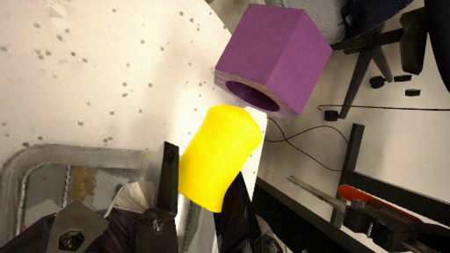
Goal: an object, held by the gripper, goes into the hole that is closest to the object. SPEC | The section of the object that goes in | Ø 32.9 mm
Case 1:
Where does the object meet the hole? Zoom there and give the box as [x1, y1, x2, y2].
[130, 20, 360, 250]
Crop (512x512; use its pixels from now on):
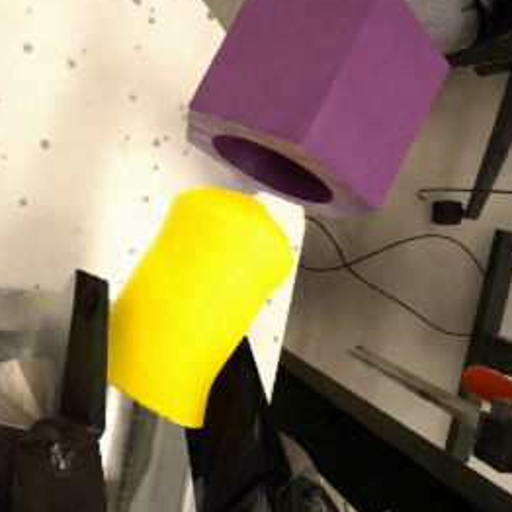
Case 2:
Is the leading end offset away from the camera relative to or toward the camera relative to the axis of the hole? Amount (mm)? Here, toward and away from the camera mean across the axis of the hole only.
Toward, 8.2 mm
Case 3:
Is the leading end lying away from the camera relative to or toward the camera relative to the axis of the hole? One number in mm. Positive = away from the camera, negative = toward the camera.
-8.2
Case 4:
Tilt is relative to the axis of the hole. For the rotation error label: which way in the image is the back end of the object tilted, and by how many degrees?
Left, 5°
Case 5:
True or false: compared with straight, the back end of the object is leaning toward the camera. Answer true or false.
true
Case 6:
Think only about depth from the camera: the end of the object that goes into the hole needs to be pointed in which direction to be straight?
Toward the camera
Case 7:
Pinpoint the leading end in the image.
(252, 201)
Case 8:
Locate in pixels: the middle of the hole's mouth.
(270, 171)
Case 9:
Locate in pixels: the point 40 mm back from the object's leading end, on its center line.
(160, 345)
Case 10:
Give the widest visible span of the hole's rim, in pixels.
135 px
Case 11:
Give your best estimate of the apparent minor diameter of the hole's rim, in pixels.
35 px
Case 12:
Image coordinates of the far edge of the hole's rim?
(263, 184)
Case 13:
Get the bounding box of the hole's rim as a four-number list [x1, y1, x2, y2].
[211, 134, 333, 203]
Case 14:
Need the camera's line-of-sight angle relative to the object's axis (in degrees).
73 deg
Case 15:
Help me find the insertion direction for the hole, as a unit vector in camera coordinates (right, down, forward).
[0.46, -0.88, 0.07]
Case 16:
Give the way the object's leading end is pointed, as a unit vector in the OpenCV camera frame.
[0.53, -0.82, 0.19]
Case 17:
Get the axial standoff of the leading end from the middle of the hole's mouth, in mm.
10.9 mm
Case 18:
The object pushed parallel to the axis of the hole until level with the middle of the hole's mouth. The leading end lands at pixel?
(272, 162)
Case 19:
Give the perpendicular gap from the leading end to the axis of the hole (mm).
8.2 mm
